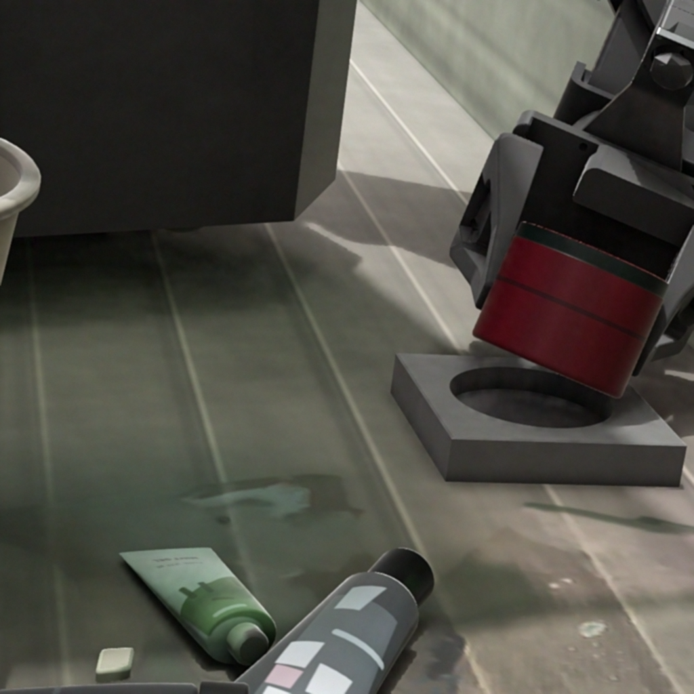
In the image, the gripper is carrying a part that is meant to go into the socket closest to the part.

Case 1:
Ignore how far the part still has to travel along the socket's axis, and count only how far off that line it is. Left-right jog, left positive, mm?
3.7 mm
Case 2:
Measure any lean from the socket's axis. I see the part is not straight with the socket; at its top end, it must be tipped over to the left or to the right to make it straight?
It must be tipped to the left.
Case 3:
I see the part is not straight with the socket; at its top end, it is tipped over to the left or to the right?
It is tipped to the right.
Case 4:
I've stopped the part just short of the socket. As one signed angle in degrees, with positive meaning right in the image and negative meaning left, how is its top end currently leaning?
14.3°
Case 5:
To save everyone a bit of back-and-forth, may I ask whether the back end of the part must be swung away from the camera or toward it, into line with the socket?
Toward
